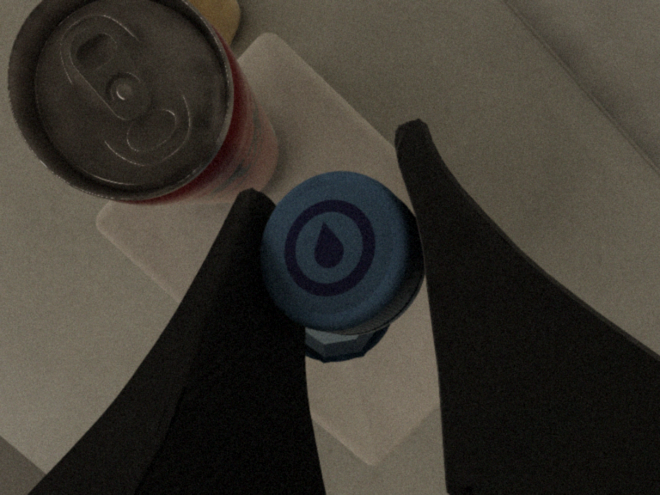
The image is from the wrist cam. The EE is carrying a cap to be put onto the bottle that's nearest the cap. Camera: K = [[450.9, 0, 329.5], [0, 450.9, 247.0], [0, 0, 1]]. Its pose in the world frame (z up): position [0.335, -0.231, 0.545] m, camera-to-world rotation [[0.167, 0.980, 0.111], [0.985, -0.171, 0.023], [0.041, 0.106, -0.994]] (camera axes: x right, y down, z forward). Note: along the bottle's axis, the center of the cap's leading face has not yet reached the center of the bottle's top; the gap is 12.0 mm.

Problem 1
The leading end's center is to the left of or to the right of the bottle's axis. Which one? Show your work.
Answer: Leading end at (352, 259), bottle at (335, 312)
Gap along the axis ≈ 12.0 mm
Pushed straight on, it lands at (348, 252)
Its miss has a component of 12.4 px right
Scale that way ≈ 4.18 px/mm
Offset = 12.4 / 4.18 = 3.0 mm
Answer: right
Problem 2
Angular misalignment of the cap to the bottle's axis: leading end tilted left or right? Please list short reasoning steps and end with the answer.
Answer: Leading end at (352, 259)
10 mm back along its center line: (334, 250)
If it were straight, that would be at (357, 266)
The difference has a component of 22.4 px left
At about 5.26 px/mm, that's 22.4 / 5.26 = 4.3 mm
Its back end leans asin(4.3 / 10) = 25° that way, so its leading end points right
Answer: right
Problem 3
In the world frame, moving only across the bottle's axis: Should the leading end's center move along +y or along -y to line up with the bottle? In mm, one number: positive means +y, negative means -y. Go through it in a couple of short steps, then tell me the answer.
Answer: Move right ≈ -3.0 mm, along [0.17, 0.99, 0.00]
Move toward the bottom of the picture ≈ 14.5 mm, along [0.99, -0.17, 0.00]
y: -3.0 × 0.99 + 14.5 × -0.17 = -5.4 mm
Answer: -5.4
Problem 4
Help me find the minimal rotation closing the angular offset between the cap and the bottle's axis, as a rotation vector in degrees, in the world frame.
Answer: [-22, 22, 0]
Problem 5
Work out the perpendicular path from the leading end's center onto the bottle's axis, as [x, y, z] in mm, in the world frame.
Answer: [13.8, -5.3, 0.0]
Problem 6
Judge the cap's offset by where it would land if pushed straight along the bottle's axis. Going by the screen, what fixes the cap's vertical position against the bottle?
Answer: Bring it lower
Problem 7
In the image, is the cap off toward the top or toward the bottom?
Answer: Top
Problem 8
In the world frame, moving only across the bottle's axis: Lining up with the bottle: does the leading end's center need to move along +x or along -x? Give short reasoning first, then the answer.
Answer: Move right ≈ -3.0 mm, along [0.17, 0.99, 0.00]
Move toward the bottom of the picture ≈ 14.5 mm, along [0.99, -0.17, 0.00]
x: -3.0 × 0.17 + 14.5 × 0.99 = 13.8 mm
Answer: +x
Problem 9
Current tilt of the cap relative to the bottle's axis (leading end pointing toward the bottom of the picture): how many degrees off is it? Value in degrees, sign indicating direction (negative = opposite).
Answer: 17
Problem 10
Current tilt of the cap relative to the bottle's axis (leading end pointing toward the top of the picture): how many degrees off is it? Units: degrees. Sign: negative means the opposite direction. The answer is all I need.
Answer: -17
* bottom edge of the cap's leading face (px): (344, 334)
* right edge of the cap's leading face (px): (427, 252)
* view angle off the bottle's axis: 15°
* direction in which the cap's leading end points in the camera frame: [0.39, 0.20, 0.90]
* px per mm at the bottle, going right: 4.2
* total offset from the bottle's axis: 14.8 mm
